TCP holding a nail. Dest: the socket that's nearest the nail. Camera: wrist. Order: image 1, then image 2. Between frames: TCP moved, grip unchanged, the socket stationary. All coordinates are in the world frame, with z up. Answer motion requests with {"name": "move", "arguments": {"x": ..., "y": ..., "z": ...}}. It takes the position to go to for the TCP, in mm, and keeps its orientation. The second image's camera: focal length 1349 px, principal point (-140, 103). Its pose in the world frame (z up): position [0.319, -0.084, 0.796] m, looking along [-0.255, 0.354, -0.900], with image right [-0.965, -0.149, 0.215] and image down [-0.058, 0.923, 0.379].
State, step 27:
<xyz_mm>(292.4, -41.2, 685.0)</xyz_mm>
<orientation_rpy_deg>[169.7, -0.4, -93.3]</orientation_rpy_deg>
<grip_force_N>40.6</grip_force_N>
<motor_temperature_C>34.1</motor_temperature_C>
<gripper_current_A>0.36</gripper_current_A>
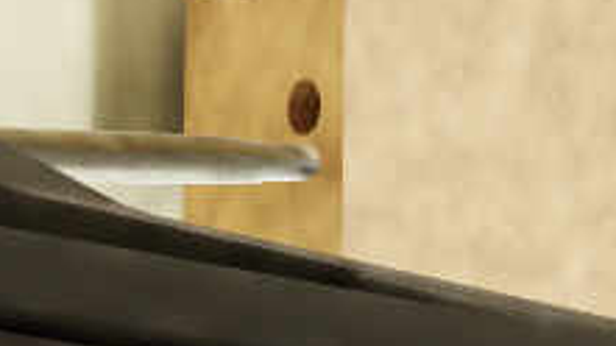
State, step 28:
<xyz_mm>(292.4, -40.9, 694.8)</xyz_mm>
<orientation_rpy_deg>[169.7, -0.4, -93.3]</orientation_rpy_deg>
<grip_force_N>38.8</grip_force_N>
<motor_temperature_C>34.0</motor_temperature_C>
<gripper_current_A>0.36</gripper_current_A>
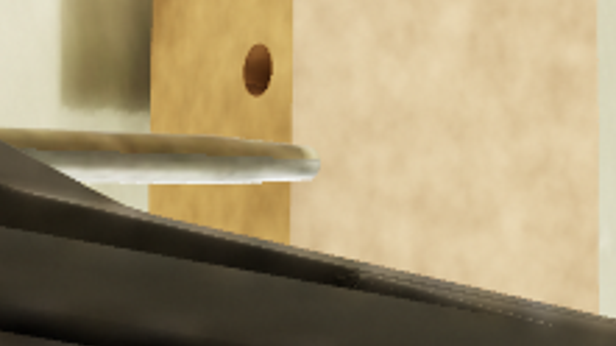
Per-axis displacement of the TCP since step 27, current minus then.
(0.0, 0.3, 9.8)

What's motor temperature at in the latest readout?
34.0 C
